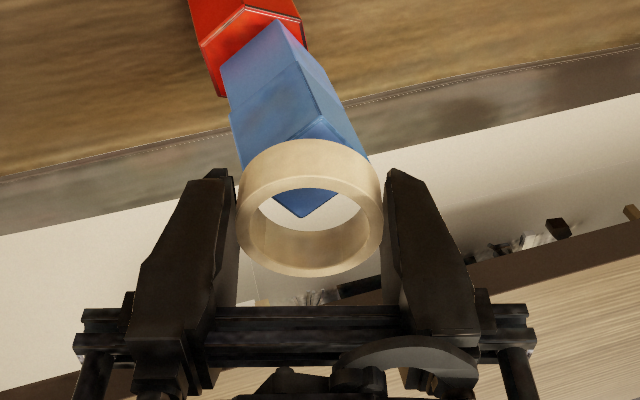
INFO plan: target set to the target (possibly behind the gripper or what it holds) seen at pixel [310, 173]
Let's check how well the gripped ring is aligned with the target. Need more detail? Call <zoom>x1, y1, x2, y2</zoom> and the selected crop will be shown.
<zoom>170, 50, 450, 330</zoom>
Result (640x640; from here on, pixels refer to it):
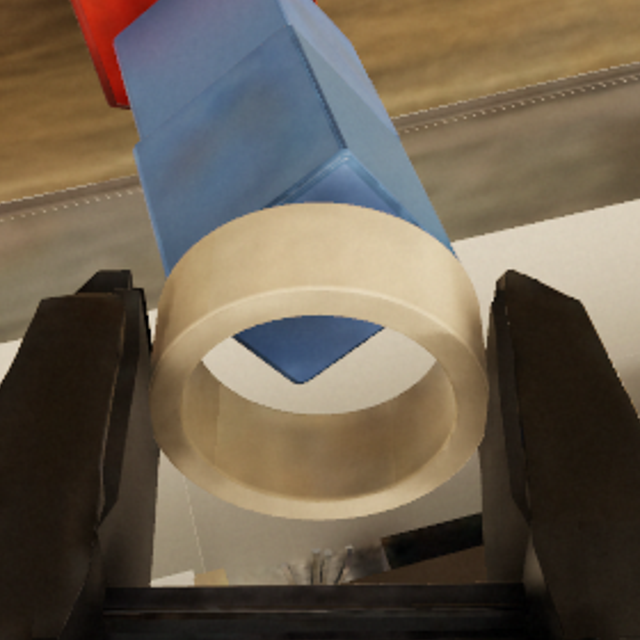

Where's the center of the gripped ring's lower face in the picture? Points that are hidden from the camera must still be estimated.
(319, 326)

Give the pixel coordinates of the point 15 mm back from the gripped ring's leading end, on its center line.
(318, 414)

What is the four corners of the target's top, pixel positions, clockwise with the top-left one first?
(162, 290), (347, 150), (470, 273), (300, 393)

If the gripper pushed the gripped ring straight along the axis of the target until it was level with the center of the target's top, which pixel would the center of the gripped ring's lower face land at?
(304, 286)

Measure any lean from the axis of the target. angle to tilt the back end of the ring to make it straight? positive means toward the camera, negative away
-5°

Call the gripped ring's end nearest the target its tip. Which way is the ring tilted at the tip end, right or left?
Right

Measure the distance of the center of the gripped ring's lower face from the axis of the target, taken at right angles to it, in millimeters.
2.4 mm
